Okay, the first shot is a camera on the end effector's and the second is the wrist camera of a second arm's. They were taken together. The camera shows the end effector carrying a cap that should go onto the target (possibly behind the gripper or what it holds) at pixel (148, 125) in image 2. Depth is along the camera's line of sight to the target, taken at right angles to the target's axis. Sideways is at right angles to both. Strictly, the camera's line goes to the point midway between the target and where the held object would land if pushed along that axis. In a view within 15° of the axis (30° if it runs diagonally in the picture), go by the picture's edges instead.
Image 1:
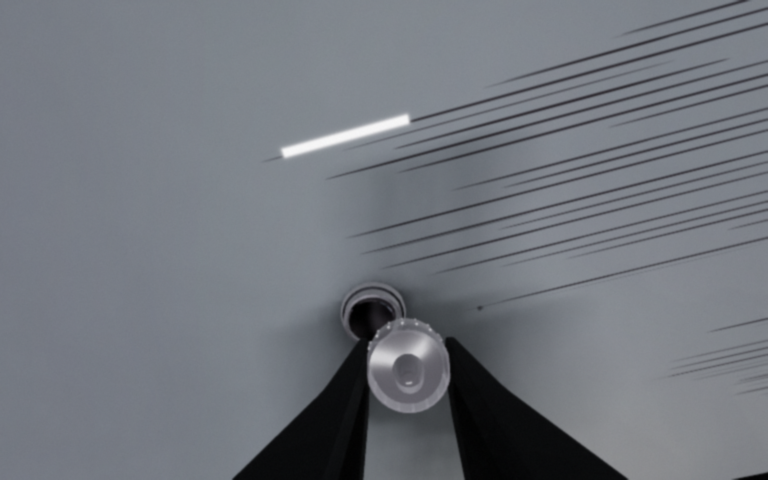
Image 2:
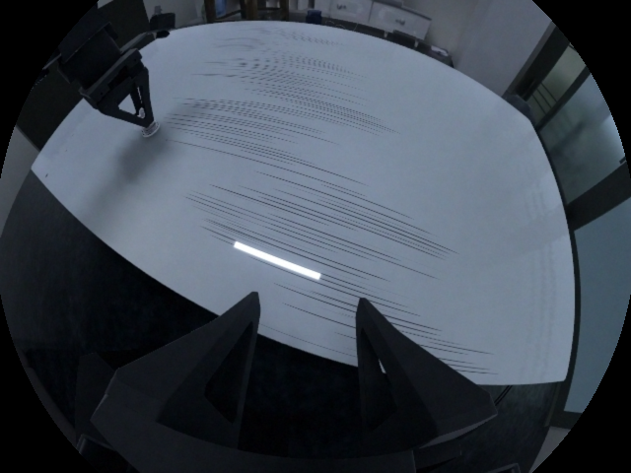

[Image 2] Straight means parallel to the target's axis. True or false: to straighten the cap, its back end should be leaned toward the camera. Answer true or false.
true

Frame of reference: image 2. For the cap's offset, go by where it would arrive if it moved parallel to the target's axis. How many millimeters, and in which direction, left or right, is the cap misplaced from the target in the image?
4 mm, left

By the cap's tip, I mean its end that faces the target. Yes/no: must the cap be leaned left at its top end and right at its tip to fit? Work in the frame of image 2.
yes

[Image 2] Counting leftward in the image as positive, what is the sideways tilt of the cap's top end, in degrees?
-20°

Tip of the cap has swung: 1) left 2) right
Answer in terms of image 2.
1

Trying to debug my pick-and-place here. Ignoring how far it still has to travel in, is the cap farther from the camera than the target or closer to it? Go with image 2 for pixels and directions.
Closer
